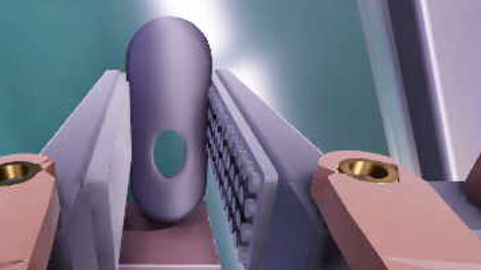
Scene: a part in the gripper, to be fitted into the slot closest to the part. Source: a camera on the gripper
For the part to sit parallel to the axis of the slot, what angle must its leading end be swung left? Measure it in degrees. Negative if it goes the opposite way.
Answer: 1.2
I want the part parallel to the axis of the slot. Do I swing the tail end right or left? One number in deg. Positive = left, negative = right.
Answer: -1.2
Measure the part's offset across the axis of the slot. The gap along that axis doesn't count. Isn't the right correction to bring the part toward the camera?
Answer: No
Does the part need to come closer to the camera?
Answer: No.
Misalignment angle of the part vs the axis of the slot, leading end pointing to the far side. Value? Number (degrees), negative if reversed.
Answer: -10.6
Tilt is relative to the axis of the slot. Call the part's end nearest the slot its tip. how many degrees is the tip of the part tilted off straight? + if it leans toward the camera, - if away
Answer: +10.6°
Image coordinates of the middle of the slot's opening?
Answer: (140, 223)
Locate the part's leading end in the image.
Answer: (168, 219)
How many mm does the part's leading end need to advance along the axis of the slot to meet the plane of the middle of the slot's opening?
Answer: 5.5 mm
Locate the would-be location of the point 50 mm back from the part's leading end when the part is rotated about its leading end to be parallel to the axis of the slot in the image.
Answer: (174, 47)
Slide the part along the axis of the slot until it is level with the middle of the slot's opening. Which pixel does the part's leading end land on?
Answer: (167, 233)
